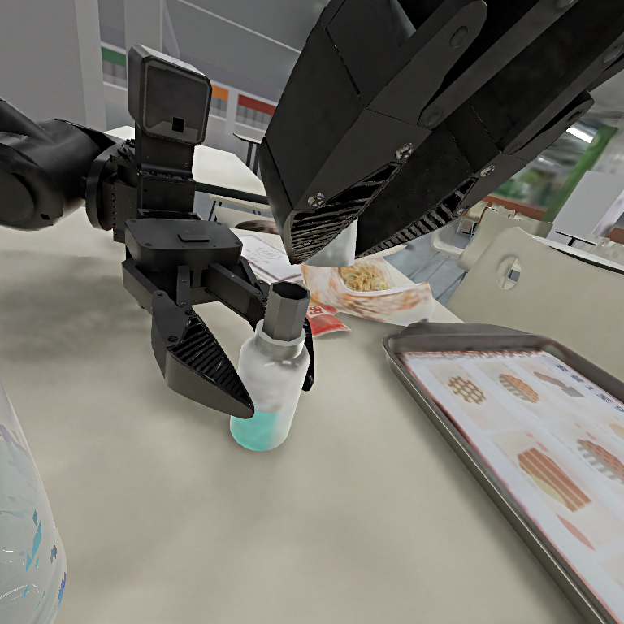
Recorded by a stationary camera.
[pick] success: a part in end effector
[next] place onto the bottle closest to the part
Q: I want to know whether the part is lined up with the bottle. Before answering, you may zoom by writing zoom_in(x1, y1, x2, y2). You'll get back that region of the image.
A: zoom_in(240, 210, 390, 360)
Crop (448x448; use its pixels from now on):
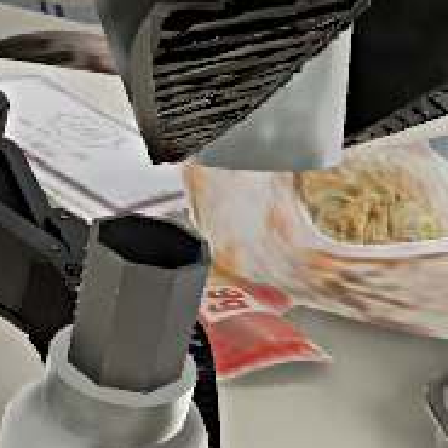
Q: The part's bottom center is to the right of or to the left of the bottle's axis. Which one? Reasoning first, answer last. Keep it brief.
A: Bottom at (256, 156), bottle at (150, 240)
Gap along the axis ≈ 17.9 mm
Pushed straight on, it lands at (229, 254)
Its miss has a component of 80.1 px to the right
Scale that way ≈ 5.95 px/mm
Offset = 80.1 / 5.95 = 13.5 mm
=> Right
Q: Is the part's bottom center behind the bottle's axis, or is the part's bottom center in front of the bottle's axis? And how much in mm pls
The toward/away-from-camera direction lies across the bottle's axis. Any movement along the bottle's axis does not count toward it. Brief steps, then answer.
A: Bottom at (256, 156), bottle at (150, 240)
Gap along the axis ≈ 17.9 mm
Pushed straight on, it lands at (229, 254)
Its miss has a component of 6.5 px away from the viewer
Scale that way ≈ 2.58 px/mm
Offset = 6.5 / 2.58 = 2.5 mm
=> 2.5 mm behind
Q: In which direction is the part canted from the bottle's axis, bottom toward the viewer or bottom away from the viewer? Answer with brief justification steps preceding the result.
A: If it were straight, the part would be seen about 71° from end-on
It's seen about 81° from end-on
Its rear end leans 81 - 71 = 10° away from the viewer, so its bottom points toward the viewer
=> Toward
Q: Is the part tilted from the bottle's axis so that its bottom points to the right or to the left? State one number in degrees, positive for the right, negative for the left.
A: +12
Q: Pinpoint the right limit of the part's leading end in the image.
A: (341, 160)
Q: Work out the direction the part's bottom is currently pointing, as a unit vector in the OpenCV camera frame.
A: [-0.03, 0.95, 0.32]
